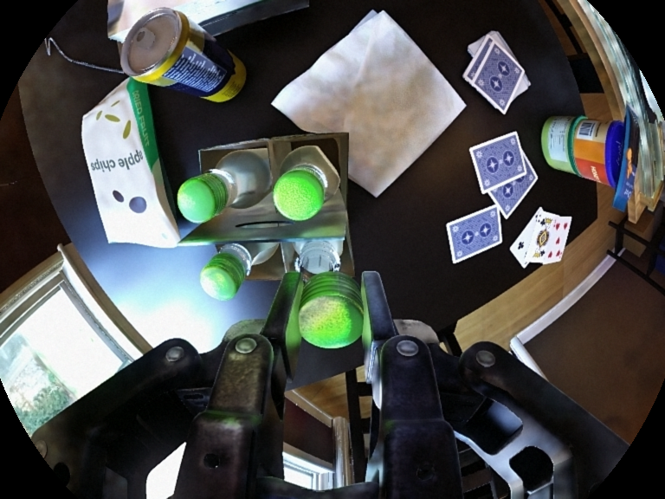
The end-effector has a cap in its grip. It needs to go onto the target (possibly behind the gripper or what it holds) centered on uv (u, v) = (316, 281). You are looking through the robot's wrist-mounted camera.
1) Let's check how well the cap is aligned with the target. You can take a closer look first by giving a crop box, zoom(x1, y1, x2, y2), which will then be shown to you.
zoom(230, 180, 420, 370)
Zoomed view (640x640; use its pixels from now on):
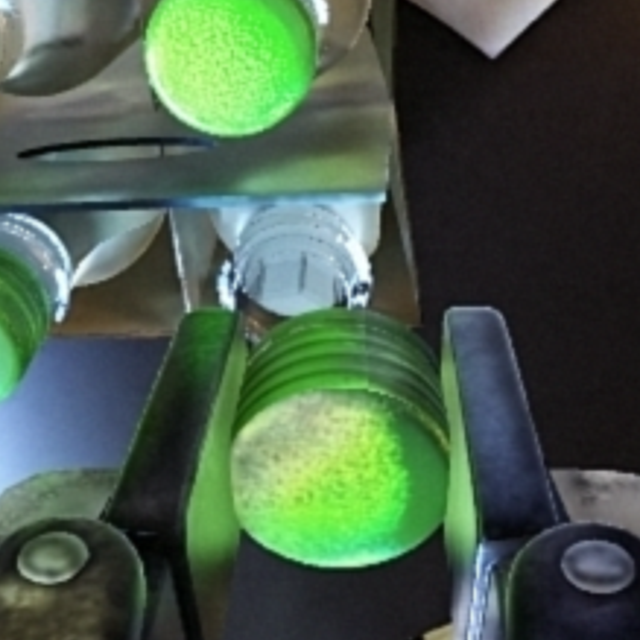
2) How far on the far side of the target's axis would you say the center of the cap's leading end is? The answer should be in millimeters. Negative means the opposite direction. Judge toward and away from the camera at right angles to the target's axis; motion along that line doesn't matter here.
-13.5
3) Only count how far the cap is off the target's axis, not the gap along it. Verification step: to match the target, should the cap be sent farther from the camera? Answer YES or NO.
YES
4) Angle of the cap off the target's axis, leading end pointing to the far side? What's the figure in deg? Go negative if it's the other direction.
1.9
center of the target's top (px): [290, 341]
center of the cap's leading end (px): [340, 398]
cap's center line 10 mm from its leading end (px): [340, 446]
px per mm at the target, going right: 6.0
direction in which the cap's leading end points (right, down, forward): [0.00, -0.38, 0.93]
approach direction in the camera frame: [-0.02, -0.41, 0.91]
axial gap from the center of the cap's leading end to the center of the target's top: 35.1 mm
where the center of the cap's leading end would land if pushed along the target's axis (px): [337, 270]
